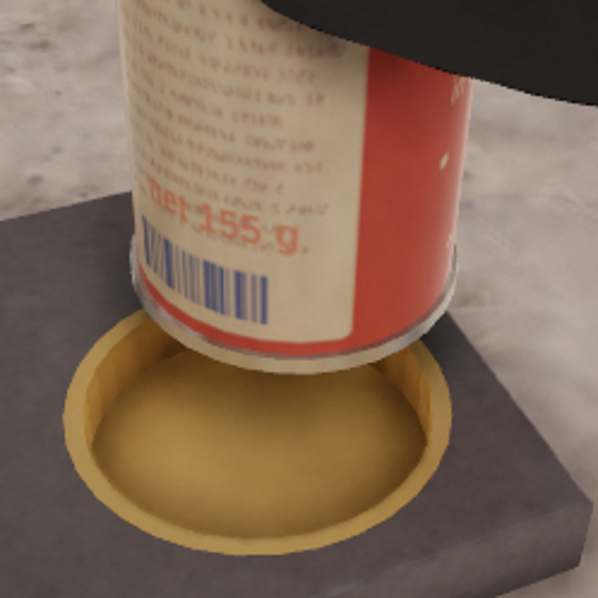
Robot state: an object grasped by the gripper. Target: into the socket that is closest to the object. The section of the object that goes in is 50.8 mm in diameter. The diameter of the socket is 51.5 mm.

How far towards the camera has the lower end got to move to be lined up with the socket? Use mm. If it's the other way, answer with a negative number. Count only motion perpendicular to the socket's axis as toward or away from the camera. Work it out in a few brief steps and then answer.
Lower end at [295, 262], socket at [259, 403]
Gap along the axis ≈ 7.8 mm
Pushed straight in, it lands at [295, 299]
Its miss has a component of 102.8 px away from the camera
Scale that way ≈ 4.39 px/mm
Offset = 102.8 / 4.39 = 23.4 mm
=> 23.4
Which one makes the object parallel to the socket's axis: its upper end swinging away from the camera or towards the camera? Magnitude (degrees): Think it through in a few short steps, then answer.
If it were straight, the object would be seen about 51° from end-on
It's seen about 51° from end-on
Its upper end leans 51 - 51 = 0°
=> 0 deg
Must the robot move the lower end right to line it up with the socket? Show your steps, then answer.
Lower end at [295, 262], socket at [259, 403]
Gap along the axis ≈ 7.8 mm
Pushed straight in, it lands at [295, 299]
Its miss has a component of 35.9 px right
Scale that way ≈ 6.47 px/mm
Offset = 35.9 / 6.47 = 5.5 mm
=> No
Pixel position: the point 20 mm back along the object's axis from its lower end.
[297, 156]
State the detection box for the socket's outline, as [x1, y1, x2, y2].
[84, 290, 433, 539]
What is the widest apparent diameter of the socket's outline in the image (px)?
350
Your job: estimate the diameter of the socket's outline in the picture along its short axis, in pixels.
247
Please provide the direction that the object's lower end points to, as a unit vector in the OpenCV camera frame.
[-0.06, 0.72, 0.69]
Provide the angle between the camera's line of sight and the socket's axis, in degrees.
45
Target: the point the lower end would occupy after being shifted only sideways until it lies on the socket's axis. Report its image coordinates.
[259, 364]
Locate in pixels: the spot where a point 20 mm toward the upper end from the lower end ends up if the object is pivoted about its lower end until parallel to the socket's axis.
[295, 156]
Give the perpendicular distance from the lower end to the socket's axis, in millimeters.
24.1
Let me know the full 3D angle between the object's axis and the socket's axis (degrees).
1
